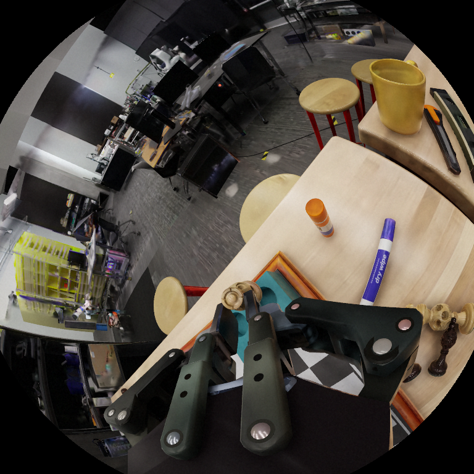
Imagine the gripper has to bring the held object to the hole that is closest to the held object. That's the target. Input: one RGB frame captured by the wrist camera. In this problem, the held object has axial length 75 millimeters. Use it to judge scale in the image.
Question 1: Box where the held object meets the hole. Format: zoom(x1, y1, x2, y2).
zoom(180, 230, 320, 370)
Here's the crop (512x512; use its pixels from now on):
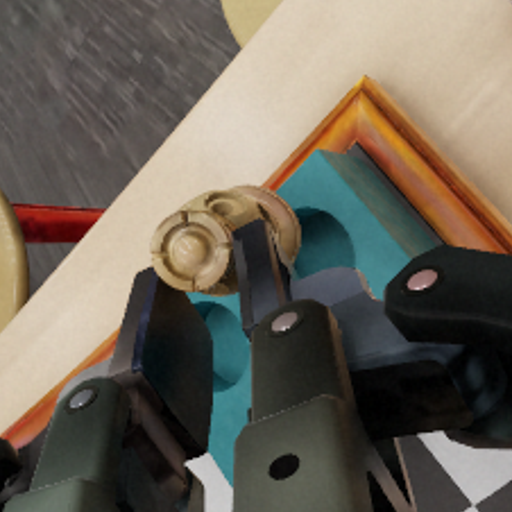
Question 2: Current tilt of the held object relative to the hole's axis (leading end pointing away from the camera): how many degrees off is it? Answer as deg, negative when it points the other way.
+24.2
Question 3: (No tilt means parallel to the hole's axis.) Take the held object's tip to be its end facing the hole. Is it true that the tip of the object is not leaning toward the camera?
Yes
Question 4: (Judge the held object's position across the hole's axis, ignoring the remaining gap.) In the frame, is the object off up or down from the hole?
up
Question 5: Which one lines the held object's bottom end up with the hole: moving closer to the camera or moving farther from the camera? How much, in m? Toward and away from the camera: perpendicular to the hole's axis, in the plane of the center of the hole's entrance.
0.0073 m closer
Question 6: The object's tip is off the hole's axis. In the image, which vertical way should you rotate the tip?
Down
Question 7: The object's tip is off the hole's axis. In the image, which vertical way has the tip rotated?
Up
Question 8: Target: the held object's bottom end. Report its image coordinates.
[249, 236]
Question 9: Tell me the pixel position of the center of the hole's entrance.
[307, 258]
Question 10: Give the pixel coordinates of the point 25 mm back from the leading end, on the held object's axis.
[234, 238]
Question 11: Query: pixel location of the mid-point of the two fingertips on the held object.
[221, 287]
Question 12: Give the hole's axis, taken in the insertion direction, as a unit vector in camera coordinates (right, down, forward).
[0.59, 0.26, 0.76]
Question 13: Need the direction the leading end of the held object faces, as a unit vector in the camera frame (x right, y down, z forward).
[0.21, 0.28, 0.94]
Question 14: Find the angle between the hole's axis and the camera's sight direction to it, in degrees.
28.1
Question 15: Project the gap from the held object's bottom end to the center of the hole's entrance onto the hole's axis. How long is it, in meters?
0.0217 m
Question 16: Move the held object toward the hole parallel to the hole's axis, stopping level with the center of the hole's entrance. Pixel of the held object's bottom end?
[286, 236]
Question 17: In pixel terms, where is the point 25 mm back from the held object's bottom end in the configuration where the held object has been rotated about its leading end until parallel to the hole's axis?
[197, 235]
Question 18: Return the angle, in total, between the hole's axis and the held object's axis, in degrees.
24.3
